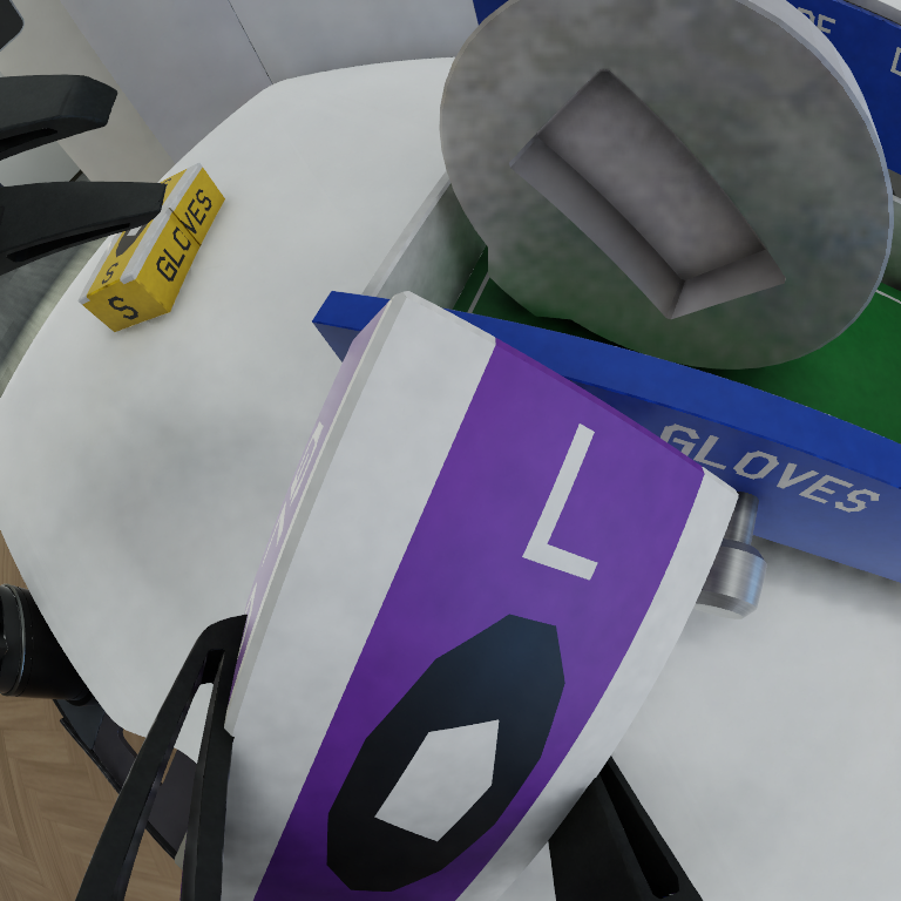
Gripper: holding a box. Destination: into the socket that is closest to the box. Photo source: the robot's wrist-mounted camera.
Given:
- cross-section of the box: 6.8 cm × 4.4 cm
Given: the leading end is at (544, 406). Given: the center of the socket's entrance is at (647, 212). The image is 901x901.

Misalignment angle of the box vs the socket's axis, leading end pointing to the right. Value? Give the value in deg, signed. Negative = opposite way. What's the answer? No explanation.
-6

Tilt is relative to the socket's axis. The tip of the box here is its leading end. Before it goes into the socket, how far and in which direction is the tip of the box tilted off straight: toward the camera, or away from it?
13° toward the camera

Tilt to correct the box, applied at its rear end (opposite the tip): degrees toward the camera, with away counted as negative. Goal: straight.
13°

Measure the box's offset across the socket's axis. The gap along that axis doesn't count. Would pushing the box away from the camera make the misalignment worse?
No

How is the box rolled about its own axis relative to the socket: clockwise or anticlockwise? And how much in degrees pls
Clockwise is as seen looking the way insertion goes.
Clockwise, 1 degree

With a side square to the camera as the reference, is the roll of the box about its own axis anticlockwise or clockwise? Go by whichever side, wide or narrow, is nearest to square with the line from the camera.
Clockwise

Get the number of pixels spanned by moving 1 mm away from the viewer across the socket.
2.8

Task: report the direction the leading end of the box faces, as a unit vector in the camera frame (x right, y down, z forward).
[0.40, -0.92, 0.03]

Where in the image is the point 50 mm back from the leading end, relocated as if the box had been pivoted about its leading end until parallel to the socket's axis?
(397, 657)

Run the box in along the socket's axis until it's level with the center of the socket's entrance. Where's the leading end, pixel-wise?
(651, 201)
